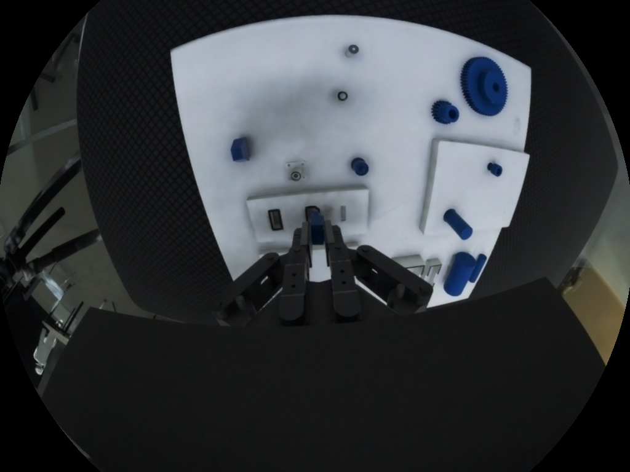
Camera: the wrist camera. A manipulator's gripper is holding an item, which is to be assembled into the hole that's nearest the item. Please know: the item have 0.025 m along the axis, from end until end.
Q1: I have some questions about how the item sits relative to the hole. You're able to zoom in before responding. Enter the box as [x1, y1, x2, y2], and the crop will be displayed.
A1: [260, 190, 360, 290]
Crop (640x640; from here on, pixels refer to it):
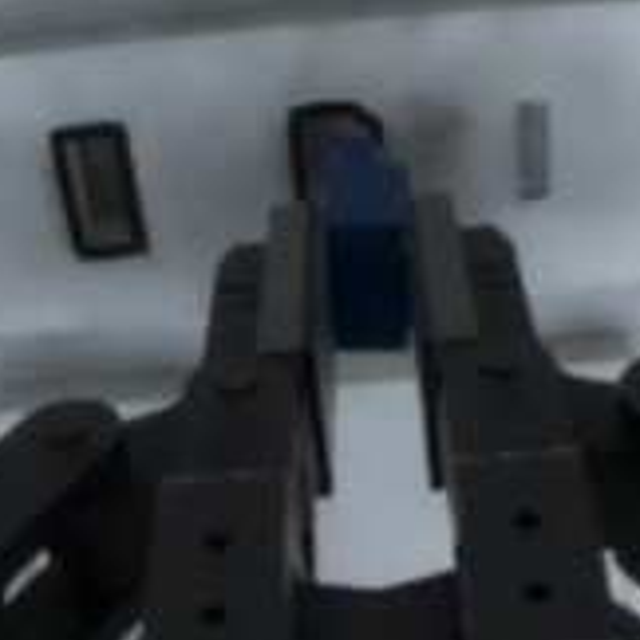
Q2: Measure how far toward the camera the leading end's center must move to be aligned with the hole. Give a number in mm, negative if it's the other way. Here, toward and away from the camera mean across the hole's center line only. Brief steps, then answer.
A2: Leading end at (361, 191), hole at (340, 170)
Gap along the axis ≈ 6.1 mm
Pushed straight in, it lands at (359, 171)
Its miss has a component of 2.1 px away from the camera
Scale that way ≈ 5.74 px/mm
Offset = 2.1 / 5.74 = 0.4 mm
=> +0.4
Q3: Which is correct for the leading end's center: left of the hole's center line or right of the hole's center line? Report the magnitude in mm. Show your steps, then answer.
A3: Leading end at (361, 191), hole at (340, 170)
Gap along the axis ≈ 6.1 mm
Pushed straight in, it lands at (359, 171)
Its miss has a component of 19.7 px right
Scale that way ≈ 6.67 px/mm
Offset = 19.7 / 6.67 = 3.0 mm
=> 3.0 mm right
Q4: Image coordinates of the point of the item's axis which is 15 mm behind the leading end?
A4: (365, 248)
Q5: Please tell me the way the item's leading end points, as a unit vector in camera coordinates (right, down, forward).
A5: [-0.03, -0.58, 0.81]
